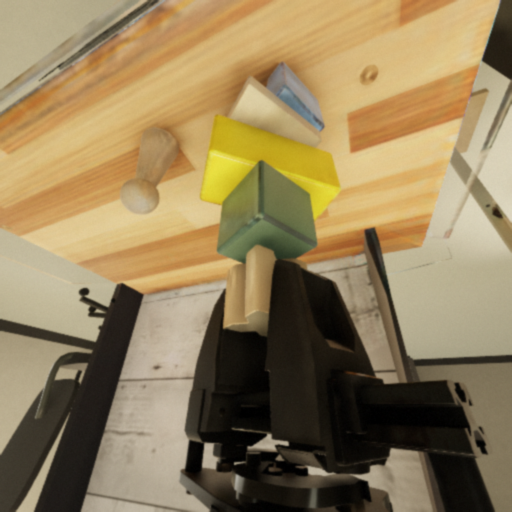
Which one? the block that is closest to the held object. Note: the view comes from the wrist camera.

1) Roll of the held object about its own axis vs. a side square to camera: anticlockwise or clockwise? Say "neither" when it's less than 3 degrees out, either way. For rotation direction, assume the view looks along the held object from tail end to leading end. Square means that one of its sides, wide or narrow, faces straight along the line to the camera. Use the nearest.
Clockwise

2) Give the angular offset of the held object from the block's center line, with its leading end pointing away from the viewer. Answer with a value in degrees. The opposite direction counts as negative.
0

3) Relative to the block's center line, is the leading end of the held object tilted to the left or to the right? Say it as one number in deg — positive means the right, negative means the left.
-1

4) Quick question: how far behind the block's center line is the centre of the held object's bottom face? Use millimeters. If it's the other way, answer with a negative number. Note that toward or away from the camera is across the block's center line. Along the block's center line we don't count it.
9

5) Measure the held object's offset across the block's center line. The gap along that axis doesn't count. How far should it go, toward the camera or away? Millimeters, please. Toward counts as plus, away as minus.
+9 mm
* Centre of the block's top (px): (265, 250)
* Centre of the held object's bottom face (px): (265, 267)
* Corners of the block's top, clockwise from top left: (214, 253), (260, 214), (319, 246), (269, 275)
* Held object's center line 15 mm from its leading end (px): (266, 301)
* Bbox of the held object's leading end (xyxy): [225, 243, 307, 284]
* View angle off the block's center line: 56 degrees
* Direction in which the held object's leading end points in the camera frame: [0.00, -0.84, 0.54]
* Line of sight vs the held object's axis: 60 degrees
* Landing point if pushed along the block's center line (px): (265, 262)
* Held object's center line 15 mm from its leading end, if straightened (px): (266, 301)
